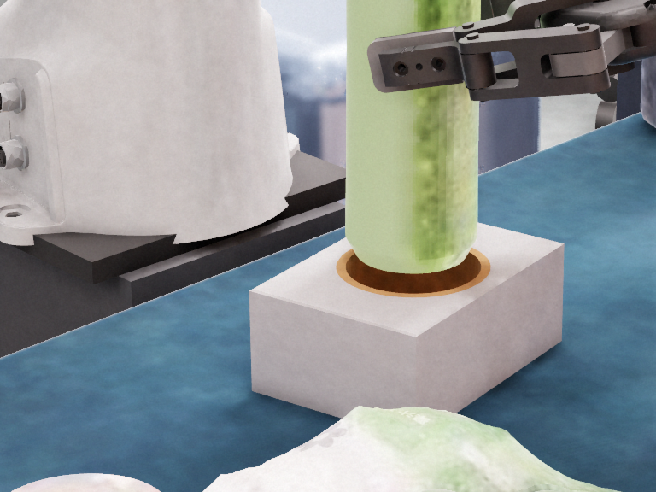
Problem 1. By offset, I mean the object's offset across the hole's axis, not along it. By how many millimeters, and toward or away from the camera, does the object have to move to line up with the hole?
8.5 mm toward the camera.
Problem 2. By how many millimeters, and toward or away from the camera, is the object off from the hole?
8.5 mm away from the camera.
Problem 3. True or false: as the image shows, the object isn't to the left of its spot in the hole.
False
